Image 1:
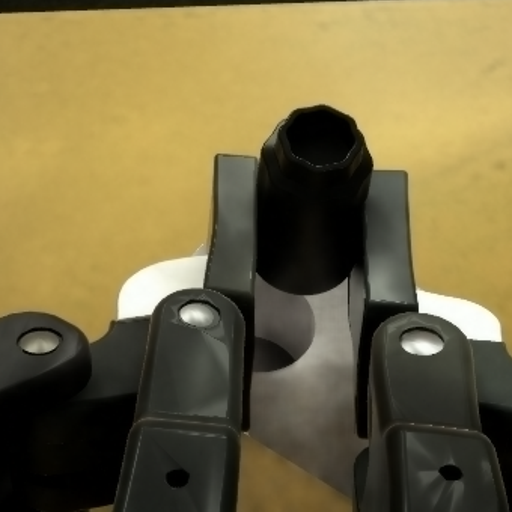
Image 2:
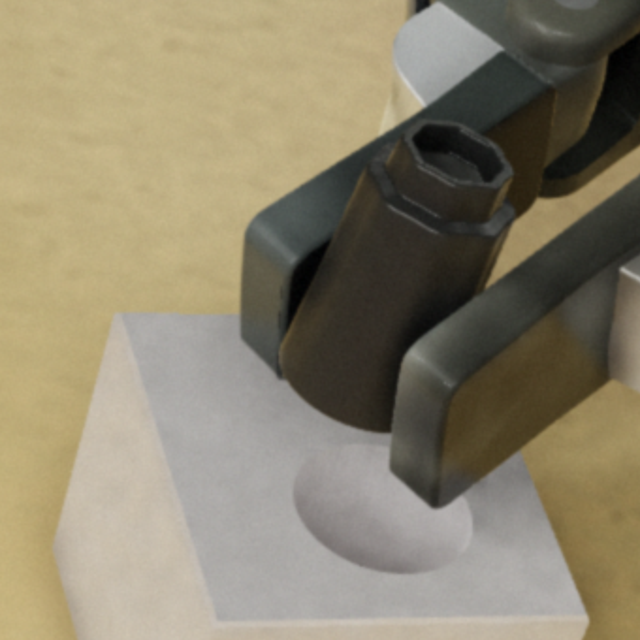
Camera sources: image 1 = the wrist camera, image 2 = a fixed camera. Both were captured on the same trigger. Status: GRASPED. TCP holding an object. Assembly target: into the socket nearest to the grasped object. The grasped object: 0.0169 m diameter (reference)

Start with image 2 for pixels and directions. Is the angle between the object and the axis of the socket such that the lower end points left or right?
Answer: Left
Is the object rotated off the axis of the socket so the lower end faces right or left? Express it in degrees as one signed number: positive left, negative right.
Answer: +5
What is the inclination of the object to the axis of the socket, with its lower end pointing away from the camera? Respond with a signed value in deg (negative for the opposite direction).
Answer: -6
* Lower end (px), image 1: (302, 248)
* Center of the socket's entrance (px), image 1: (255, 321)
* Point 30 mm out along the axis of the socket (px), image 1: (272, 198)
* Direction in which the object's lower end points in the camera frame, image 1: [-0.07, 0.58, 0.81]
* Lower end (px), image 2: (356, 380)
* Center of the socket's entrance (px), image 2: (383, 507)
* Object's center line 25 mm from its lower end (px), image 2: (443, 186)
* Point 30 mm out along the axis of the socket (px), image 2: (456, 293)
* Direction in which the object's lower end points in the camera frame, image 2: [-0.31, 0.76, 0.57]
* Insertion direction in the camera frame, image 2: [-0.21, 0.73, 0.65]
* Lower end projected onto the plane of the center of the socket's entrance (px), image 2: (321, 486)
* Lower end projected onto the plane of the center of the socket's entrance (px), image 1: (292, 307)
